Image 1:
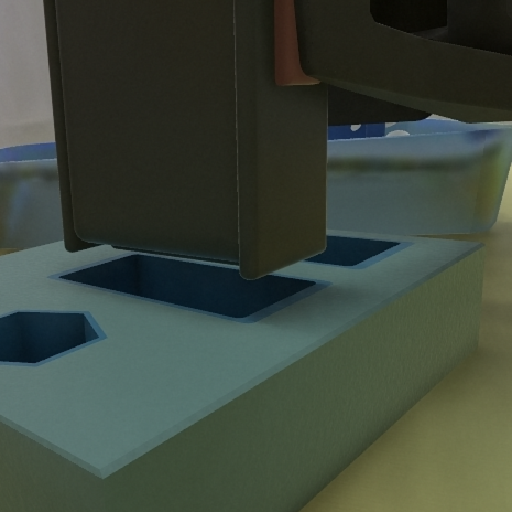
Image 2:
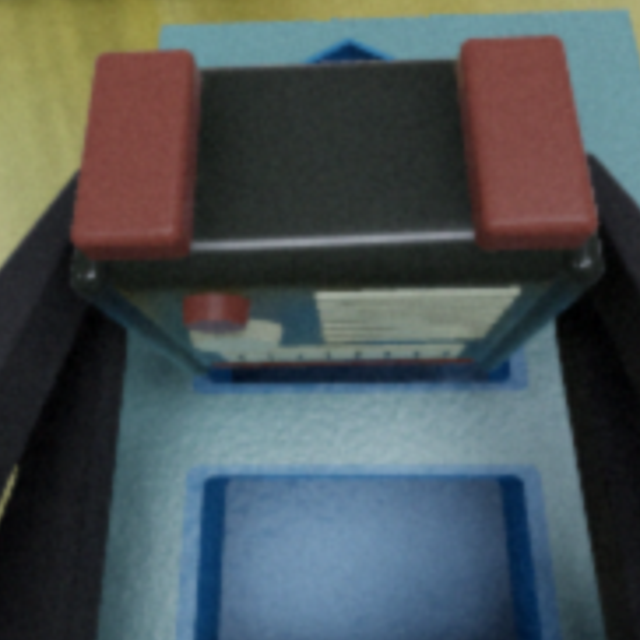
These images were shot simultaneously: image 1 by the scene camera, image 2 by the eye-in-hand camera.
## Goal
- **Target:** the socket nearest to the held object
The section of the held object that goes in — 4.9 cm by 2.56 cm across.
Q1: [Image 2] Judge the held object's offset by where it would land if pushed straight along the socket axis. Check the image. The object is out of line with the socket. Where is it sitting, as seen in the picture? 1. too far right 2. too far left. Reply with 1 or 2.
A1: 2

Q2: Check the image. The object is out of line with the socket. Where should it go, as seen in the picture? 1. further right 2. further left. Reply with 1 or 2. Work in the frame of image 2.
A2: 1
